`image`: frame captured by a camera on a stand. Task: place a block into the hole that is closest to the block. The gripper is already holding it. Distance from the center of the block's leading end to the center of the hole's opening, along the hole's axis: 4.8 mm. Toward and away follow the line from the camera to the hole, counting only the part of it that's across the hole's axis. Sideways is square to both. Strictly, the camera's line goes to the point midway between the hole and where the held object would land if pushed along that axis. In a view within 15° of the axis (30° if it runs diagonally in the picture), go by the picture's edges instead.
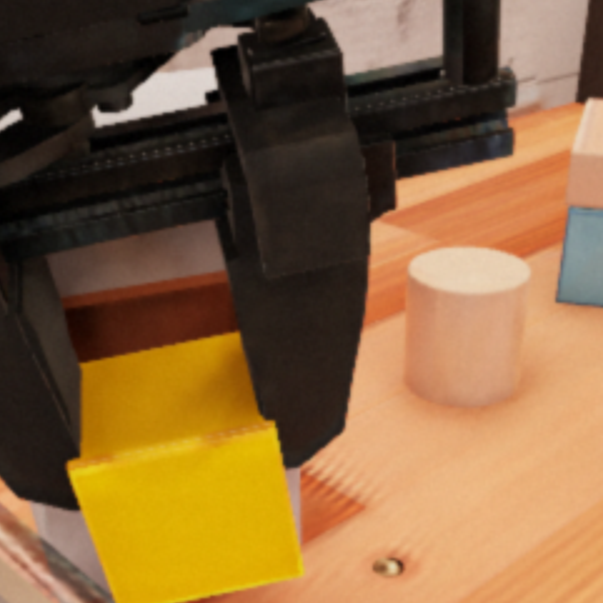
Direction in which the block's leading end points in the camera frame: [-0.15, -0.60, 0.78]
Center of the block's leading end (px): [181, 418]
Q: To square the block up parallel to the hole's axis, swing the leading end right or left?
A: Left
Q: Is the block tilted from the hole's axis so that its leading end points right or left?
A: Right
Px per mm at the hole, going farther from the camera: 5.2
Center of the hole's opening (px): [170, 385]
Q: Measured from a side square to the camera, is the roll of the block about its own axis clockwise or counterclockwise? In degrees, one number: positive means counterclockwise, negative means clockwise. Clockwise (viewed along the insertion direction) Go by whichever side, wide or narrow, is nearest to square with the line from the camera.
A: 6.5
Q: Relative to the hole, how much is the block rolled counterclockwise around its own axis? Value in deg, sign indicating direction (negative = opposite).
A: 8.3
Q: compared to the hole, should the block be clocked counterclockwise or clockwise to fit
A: clockwise
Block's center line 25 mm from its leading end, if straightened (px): [229, 497]
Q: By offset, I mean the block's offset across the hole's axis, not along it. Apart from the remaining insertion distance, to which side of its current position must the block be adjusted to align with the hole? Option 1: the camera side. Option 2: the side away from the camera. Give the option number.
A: 1
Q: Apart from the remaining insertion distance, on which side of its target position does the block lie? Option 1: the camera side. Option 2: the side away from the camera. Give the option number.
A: 2
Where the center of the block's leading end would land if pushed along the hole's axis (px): [173, 405]
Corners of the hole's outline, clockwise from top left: [58, 310], [257, 275], [265, 448], [87, 488]
